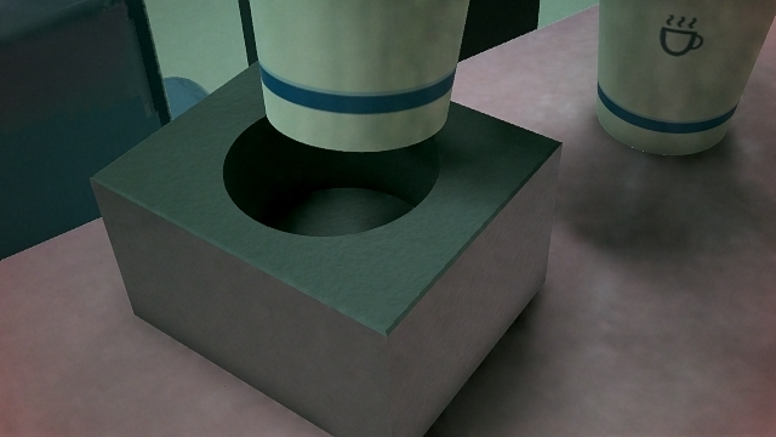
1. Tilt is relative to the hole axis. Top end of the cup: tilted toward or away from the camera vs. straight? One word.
away
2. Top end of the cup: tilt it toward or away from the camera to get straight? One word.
toward
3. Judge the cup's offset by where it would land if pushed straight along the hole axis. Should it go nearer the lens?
Yes
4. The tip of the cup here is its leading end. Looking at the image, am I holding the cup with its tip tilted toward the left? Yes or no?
Yes
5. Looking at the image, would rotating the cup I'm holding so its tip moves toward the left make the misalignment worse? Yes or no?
Yes
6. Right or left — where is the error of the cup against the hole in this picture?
Right
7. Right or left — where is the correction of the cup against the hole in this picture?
Left
